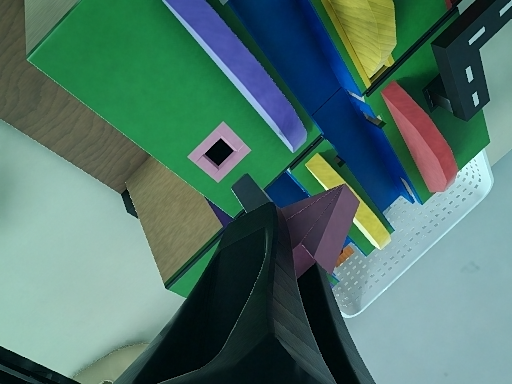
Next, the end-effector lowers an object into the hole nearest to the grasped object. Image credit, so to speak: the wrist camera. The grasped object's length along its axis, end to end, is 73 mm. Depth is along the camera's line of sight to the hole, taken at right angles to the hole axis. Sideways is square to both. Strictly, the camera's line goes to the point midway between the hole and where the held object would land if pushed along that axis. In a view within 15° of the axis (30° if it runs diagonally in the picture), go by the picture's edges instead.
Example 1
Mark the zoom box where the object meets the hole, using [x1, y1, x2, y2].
[190, 110, 310, 230]
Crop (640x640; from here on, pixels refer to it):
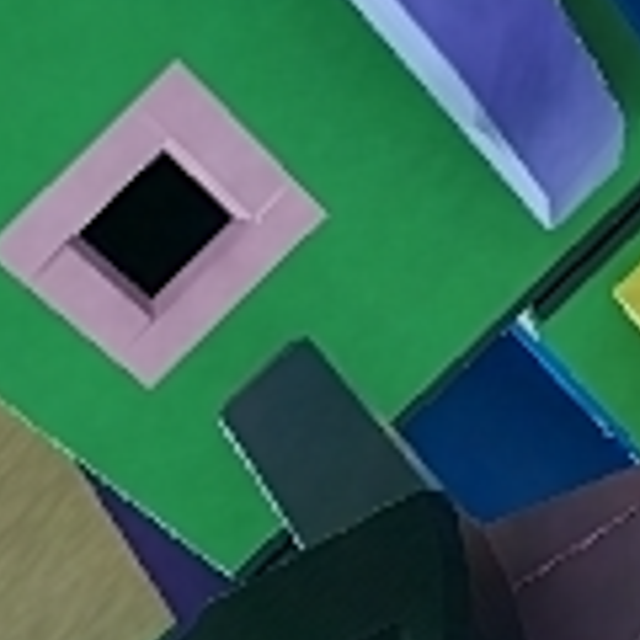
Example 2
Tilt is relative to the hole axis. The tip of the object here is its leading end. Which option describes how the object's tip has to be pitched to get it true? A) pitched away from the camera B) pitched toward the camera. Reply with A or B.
B
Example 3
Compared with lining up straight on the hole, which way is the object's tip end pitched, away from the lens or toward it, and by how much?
Away from the lens, 14°
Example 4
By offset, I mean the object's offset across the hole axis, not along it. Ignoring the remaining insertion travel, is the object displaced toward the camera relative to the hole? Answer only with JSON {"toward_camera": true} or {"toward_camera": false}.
{"toward_camera": false}
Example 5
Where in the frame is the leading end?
(287, 397)
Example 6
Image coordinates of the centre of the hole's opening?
(162, 231)
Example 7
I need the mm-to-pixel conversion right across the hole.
10.8
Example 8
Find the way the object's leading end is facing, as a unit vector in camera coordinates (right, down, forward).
[-0.30, -0.38, 0.88]
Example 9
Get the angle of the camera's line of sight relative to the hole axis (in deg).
35 degrees
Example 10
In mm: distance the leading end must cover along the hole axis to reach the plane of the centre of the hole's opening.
25.7 mm
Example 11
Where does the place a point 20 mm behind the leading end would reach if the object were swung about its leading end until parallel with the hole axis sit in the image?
(393, 530)
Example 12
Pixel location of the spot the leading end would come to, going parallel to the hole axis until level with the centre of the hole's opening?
(173, 256)
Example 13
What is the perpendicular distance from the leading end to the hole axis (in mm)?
3.0 mm
